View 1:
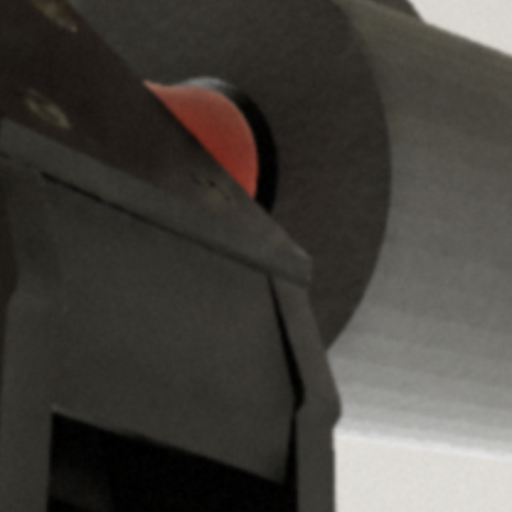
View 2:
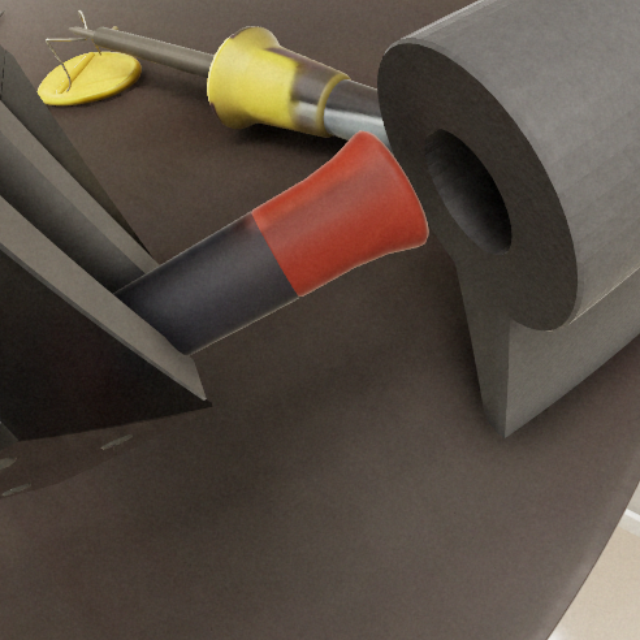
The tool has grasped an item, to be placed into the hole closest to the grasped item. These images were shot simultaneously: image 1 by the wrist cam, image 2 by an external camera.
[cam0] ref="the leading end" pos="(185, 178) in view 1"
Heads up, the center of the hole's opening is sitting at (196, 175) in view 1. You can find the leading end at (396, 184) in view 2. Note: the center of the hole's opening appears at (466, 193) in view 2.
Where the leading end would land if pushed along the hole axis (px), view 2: (445, 155)

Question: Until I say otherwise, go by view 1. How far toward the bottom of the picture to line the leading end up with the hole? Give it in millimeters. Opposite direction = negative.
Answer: -0.5
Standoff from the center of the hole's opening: 7.8 mm

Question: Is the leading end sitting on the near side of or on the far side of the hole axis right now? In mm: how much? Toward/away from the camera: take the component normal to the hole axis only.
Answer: Near side, 5.5 mm

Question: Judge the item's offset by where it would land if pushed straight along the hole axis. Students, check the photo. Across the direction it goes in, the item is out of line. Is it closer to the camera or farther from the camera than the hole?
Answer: Closer

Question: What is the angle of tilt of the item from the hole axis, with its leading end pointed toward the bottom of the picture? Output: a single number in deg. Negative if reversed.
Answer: 5
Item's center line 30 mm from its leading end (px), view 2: (189, 302)
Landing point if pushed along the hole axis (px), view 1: (241, 193)
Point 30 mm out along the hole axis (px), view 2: (264, 313)
